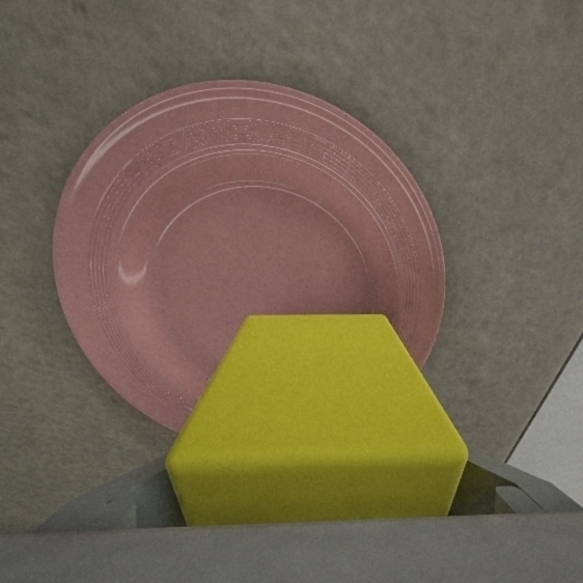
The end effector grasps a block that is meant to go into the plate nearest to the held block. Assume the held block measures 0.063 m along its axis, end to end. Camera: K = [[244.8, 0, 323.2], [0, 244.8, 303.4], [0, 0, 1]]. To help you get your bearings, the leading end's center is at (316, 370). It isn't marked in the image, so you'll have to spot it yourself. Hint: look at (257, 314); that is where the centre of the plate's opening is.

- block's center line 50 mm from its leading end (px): (318, 484)
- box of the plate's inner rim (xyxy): [59, 88, 437, 448]
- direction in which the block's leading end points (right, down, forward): [-0.04, -0.39, 0.92]
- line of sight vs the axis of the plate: 26°
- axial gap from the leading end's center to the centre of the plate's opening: 24.0 mm
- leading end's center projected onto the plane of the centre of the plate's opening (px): (316, 345)
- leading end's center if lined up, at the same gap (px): (245, 335)
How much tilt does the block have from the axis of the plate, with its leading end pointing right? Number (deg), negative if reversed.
-1
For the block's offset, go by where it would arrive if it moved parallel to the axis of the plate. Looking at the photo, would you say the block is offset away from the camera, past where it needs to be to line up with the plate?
Yes
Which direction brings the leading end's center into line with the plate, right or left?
left
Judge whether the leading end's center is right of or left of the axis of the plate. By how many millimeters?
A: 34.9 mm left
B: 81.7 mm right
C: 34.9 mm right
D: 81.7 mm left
C
